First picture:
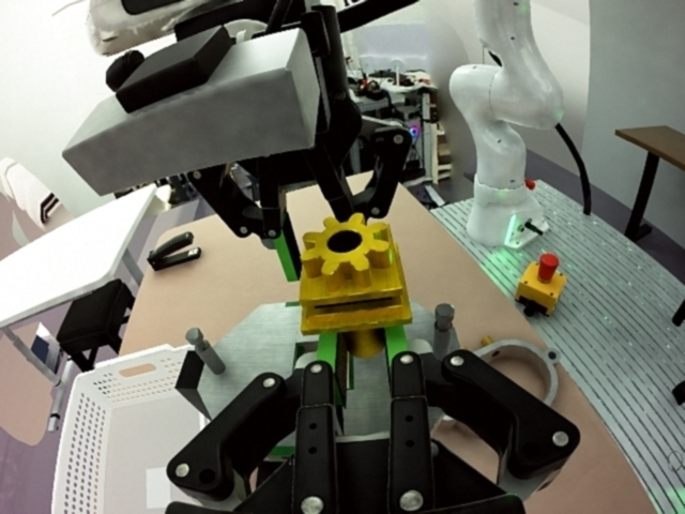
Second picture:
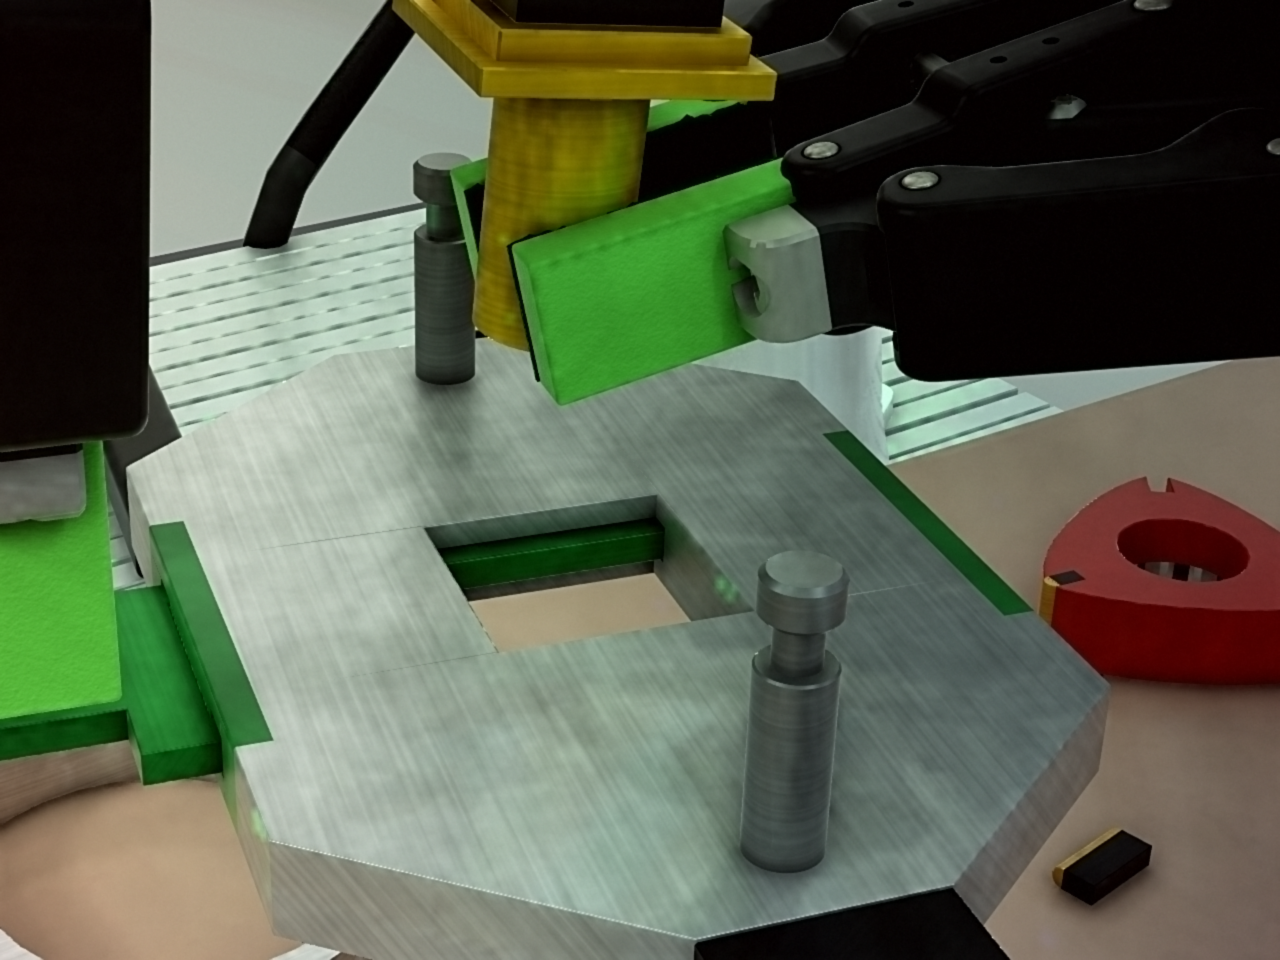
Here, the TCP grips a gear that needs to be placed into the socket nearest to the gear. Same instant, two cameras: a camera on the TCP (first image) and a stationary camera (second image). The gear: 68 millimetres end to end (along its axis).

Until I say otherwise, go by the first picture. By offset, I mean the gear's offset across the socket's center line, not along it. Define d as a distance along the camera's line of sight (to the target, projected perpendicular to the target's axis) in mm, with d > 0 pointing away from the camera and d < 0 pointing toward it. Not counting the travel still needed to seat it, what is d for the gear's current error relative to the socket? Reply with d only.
-9.6
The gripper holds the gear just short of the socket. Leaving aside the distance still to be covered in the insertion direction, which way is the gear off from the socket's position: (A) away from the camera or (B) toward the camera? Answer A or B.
B
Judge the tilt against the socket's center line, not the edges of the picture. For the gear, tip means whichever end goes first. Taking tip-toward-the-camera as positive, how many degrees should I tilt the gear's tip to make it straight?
5 degrees
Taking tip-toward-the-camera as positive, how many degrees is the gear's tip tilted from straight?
-5 degrees
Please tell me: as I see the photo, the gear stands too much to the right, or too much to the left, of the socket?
Too much to the right
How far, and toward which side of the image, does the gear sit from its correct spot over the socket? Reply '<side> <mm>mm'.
right 26.4mm
